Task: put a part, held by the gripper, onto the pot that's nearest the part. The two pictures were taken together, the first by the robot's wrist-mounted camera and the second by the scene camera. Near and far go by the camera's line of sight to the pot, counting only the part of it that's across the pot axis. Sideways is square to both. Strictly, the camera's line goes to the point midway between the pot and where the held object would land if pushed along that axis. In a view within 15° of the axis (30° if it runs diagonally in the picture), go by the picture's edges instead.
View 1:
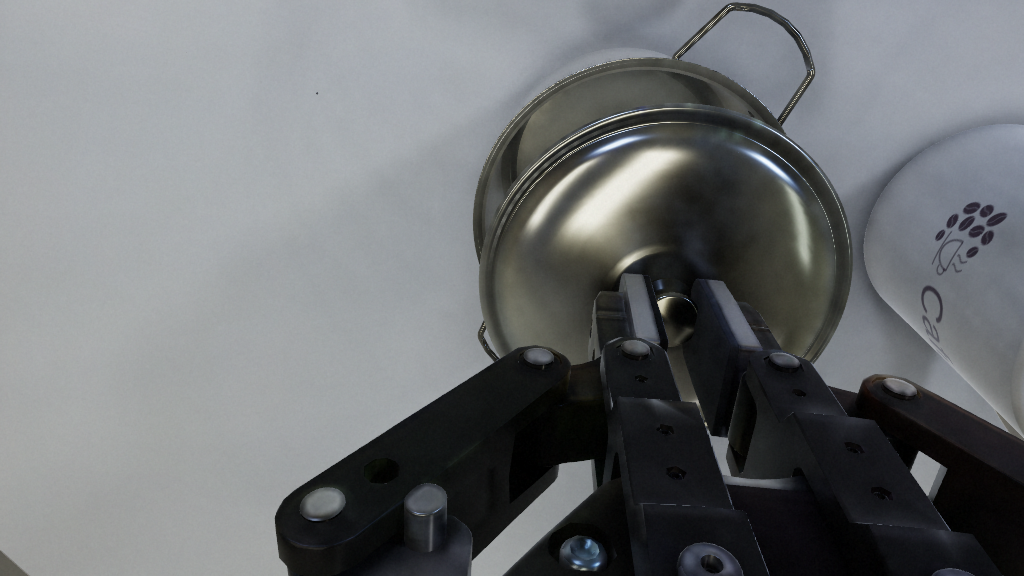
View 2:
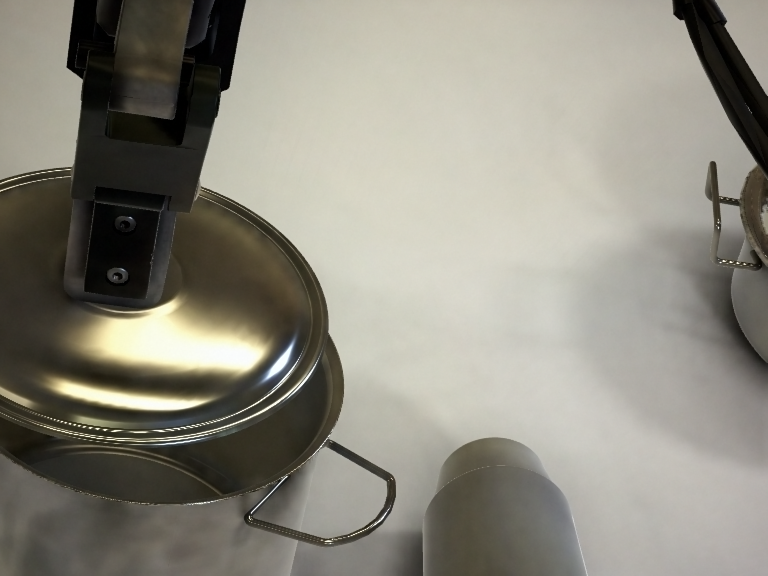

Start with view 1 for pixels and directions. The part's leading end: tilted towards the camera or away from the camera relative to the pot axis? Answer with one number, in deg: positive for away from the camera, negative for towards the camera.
0
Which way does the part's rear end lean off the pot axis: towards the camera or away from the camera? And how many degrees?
0°
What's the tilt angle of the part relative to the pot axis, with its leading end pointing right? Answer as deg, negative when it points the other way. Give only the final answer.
1
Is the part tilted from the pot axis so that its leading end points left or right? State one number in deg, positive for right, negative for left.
1
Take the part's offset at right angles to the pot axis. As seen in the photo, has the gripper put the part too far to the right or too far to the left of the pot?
It has put it too far to the right.
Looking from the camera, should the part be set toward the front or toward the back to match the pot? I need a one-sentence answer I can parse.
It should be set toward the front.
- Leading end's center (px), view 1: (660, 289)
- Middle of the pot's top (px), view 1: (634, 229)
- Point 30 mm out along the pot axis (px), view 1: (647, 270)
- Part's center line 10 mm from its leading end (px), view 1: (665, 306)
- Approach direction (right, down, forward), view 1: [0.06, -0.42, 0.90]
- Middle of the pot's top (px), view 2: (144, 360)
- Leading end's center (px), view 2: (117, 299)
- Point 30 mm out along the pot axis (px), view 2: (161, 262)
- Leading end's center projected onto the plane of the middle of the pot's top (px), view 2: (106, 371)
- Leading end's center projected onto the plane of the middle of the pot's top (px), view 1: (649, 258)
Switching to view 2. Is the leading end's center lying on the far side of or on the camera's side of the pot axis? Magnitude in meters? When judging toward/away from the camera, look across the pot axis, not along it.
Camera's side, 0.0059 m
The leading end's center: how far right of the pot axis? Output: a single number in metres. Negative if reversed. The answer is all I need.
-0.0084
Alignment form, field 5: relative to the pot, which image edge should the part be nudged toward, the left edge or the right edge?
Right edge
